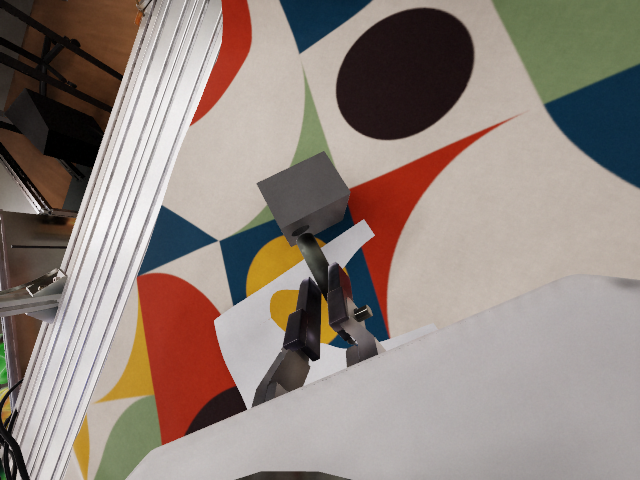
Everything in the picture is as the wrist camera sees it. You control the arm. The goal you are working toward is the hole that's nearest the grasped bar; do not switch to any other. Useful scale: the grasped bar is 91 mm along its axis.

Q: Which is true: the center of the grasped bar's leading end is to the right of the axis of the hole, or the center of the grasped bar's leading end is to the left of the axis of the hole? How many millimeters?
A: 0 mm
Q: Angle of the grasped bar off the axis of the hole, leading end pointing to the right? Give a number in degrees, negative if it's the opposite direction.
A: 1.0
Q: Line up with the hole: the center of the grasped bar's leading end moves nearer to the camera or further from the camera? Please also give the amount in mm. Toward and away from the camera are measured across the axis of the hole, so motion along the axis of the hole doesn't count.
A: Can't tell exactly from this view: probably between 3 mm nearer and 9 mm further. A closer look or another angle would help.
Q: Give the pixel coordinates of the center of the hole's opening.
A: (300, 230)
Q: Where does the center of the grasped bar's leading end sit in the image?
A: (302, 234)
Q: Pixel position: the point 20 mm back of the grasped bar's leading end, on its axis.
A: (313, 256)
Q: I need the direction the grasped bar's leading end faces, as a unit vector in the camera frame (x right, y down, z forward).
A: [-0.47, -0.86, 0.20]
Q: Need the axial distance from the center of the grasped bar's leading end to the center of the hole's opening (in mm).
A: 4 mm
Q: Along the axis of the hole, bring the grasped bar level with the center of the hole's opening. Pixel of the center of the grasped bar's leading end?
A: (300, 230)
